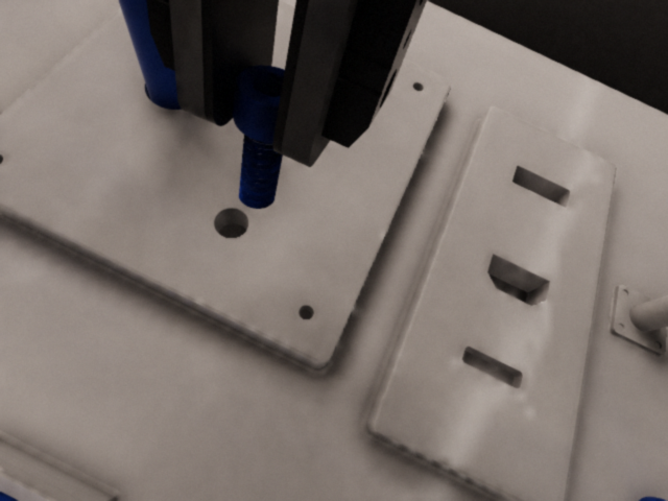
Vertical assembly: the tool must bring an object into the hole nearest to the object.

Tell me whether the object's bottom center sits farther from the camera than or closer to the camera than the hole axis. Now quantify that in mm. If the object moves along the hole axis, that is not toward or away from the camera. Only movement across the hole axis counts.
4 mm closer
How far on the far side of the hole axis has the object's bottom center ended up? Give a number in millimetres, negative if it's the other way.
-4
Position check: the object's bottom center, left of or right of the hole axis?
Right
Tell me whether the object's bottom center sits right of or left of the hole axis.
Right
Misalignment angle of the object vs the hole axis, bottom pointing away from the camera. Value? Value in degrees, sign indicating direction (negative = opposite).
-13
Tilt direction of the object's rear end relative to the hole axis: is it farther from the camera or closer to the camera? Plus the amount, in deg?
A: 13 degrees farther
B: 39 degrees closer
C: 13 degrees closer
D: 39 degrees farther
A
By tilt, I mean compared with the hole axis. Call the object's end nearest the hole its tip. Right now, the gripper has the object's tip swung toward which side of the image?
Left
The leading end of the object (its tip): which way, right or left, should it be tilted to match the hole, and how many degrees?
Right, 6°
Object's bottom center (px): (256, 196)
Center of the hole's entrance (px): (231, 222)
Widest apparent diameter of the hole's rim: 34 px
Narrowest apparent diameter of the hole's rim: 29 px
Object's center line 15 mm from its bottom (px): (264, 144)
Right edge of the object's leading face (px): (274, 197)
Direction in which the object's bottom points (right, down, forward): [-0.24, 0.59, 0.77]
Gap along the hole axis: 20 mm
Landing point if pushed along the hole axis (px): (256, 234)
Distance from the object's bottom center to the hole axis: 8 mm
